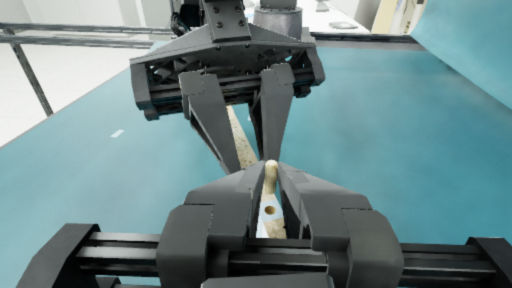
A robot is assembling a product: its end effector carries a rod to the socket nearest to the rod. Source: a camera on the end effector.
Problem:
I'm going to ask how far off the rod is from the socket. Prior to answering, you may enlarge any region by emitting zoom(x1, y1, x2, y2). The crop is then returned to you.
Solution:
zoom(230, 120, 330, 220)
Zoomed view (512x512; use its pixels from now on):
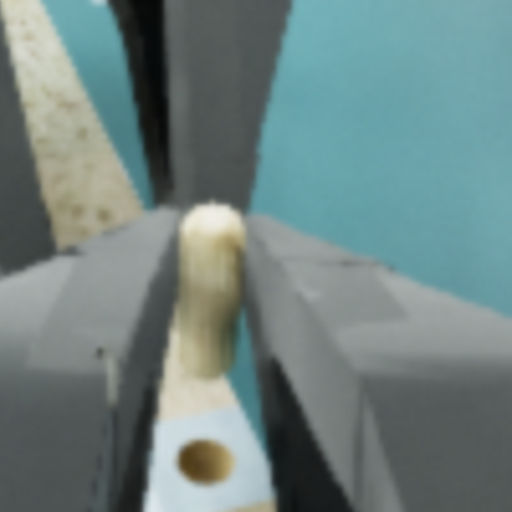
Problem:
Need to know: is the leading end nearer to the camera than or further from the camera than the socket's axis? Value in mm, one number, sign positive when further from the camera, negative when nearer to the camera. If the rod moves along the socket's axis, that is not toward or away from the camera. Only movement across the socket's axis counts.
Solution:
5
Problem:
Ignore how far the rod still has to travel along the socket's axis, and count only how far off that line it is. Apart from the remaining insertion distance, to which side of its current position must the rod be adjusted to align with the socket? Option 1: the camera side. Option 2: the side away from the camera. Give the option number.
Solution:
1
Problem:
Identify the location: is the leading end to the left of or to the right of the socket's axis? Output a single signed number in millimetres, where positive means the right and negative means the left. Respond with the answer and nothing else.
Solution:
-1
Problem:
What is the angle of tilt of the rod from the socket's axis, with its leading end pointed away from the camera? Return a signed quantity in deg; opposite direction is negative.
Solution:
1
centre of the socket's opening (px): [205, 462]
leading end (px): [206, 363]
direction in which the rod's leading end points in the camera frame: [-0.01, 0.81, 0.59]
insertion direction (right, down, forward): [0.00, 0.82, 0.57]
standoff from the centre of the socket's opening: 14 mm
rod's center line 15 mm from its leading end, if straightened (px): [210, 278]
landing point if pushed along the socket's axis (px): [202, 434]
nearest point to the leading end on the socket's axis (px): [208, 390]
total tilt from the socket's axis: 1°
